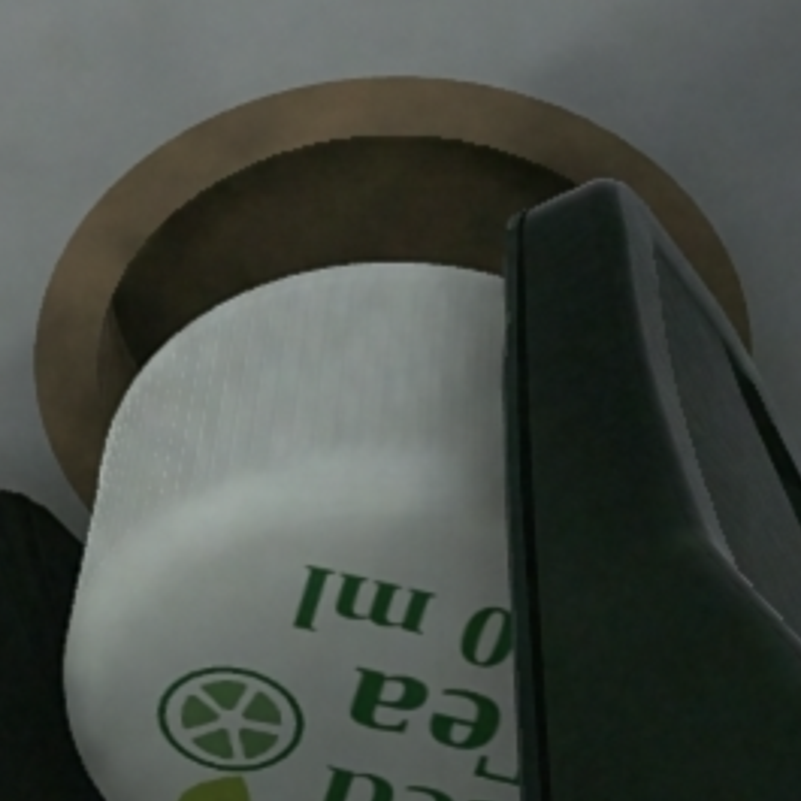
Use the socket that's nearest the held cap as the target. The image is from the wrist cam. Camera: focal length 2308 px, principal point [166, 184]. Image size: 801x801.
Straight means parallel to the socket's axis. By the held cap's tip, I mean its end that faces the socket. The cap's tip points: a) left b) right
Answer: b
